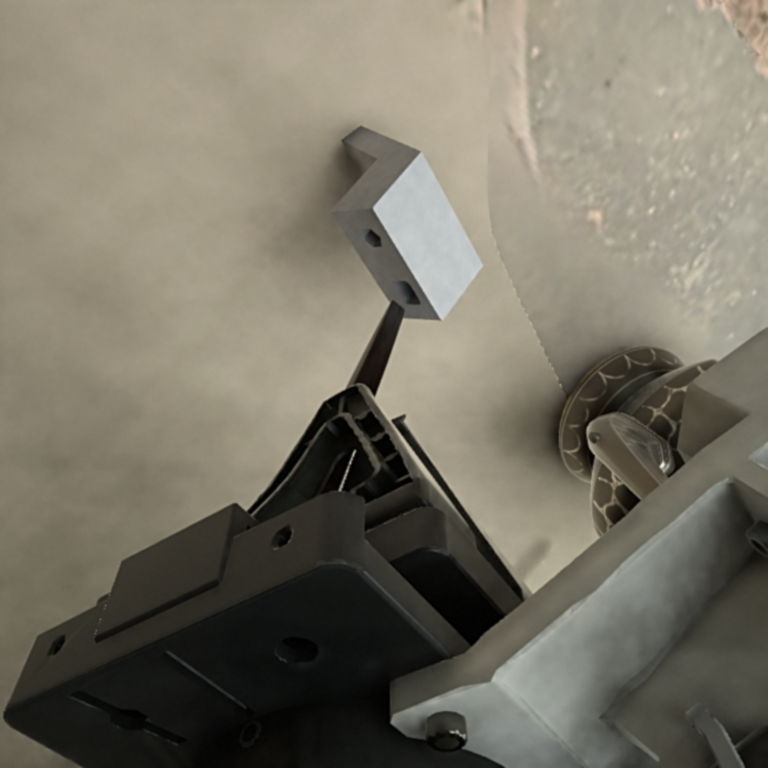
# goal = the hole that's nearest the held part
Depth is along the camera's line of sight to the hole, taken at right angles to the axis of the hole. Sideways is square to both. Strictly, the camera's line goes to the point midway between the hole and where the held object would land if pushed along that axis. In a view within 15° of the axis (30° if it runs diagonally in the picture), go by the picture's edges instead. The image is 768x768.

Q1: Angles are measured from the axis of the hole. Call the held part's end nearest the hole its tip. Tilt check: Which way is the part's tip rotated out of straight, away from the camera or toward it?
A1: The tip is rotated 13° away from the camera.
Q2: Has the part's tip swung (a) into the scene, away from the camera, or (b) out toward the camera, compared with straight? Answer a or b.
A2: a
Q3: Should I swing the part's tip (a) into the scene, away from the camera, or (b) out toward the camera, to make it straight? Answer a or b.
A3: b
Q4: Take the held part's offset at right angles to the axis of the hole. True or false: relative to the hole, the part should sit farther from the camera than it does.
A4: False
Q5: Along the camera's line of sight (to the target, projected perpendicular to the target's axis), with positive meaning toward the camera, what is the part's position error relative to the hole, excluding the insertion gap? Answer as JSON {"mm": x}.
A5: {"mm": -3}
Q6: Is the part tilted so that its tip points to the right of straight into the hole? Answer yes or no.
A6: no
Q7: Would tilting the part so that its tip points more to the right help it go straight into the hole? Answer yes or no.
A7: yes
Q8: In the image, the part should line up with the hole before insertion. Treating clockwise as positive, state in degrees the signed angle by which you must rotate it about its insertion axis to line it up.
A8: +21°
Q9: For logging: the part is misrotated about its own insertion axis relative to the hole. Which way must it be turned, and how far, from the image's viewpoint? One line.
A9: clockwise 21 degrees
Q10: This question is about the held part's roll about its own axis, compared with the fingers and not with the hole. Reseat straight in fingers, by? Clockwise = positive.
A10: +15°
